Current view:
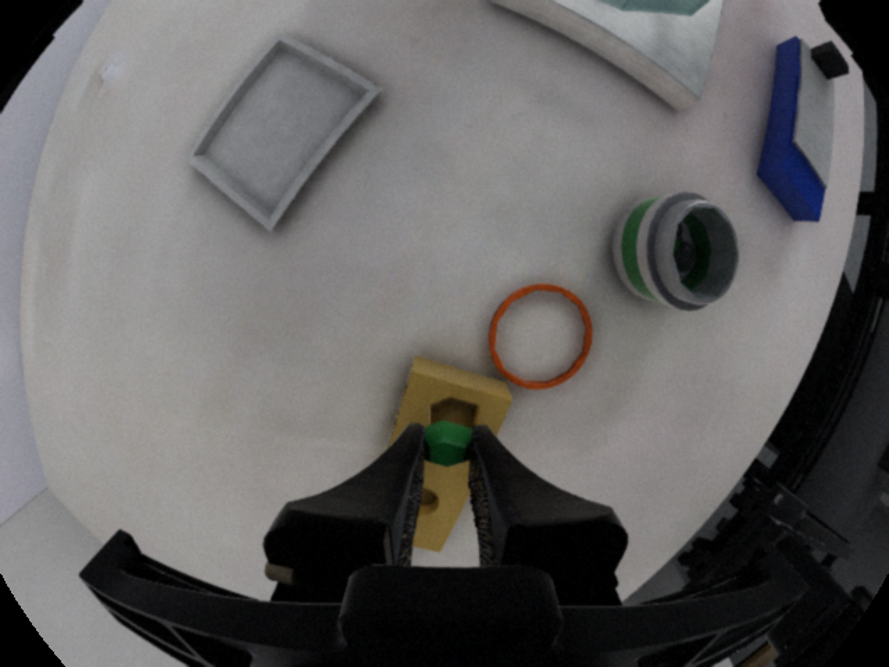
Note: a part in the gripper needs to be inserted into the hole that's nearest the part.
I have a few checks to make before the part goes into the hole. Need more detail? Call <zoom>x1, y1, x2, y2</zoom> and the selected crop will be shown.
<zoom>380, 340, 520, 480</zoom>
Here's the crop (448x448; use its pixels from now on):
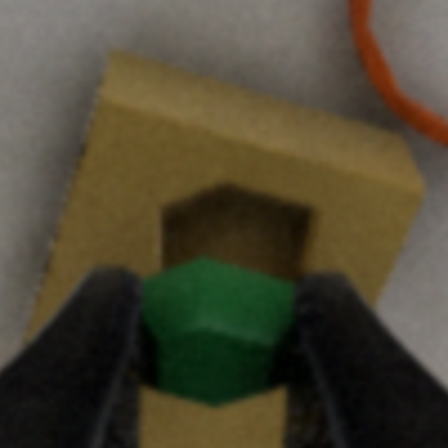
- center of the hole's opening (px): (233, 251)
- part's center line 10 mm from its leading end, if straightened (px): (213, 355)
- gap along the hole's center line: 25 mm
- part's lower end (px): (213, 308)
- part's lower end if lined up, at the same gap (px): (237, 349)
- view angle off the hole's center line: 27.9 deg
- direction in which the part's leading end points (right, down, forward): [0.01, -0.22, 0.97]
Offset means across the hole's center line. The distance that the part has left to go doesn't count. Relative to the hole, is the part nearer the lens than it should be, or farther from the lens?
Nearer
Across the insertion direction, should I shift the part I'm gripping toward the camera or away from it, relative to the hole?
I should shift it away from the camera.
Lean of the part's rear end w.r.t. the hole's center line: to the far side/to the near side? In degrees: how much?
1.0 deg to the near side
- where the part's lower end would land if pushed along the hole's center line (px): (212, 214)
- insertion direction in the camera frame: [0.00, -0.24, 0.97]
